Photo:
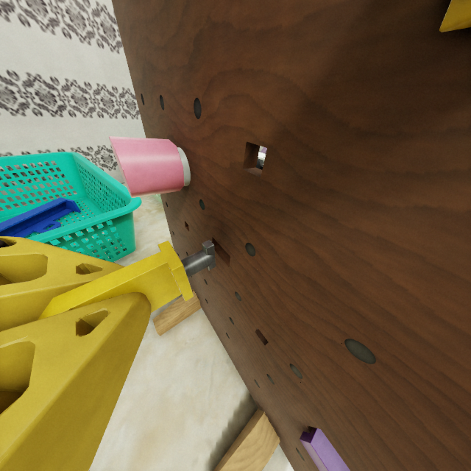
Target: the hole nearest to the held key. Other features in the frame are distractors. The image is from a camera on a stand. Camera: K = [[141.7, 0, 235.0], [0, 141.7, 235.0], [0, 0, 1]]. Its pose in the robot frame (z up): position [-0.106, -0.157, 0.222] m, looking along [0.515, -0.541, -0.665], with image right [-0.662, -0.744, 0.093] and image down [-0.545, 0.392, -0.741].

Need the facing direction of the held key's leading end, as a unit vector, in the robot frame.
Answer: [-0.06, -1.00, 0.05]
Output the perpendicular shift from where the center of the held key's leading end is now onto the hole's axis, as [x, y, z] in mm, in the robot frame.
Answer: [6.9, -0.2, -10.5]
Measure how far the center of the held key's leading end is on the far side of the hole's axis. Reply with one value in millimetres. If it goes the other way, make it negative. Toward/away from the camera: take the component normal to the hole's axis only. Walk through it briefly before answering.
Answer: Leading end at [213, 253], hole at [220, 251]
Gap along the axis ≈ 9.3 mm
Pushed straight in, it lands at [229, 246]
Its miss has a component of 10.1 px towards the camera
Scale that way ≈ 0.8 px/mm
Offset = 10.1 / 0.8 = 12.6 mm
Answer: -12.6
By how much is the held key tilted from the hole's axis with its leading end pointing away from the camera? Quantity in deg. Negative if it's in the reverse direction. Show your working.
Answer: If it were straight, the held key would be seen about 70° from end-on
It's seen about 73° from end-on
Its back end leans 73 - 70 = 3° away from the camera, so its leading end points towards the camera
Answer: -3
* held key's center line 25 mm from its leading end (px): [156, 284]
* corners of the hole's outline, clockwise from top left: [212, 236], [230, 257], [229, 267], [212, 247]
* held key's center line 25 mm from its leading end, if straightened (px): [154, 281]
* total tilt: 4°
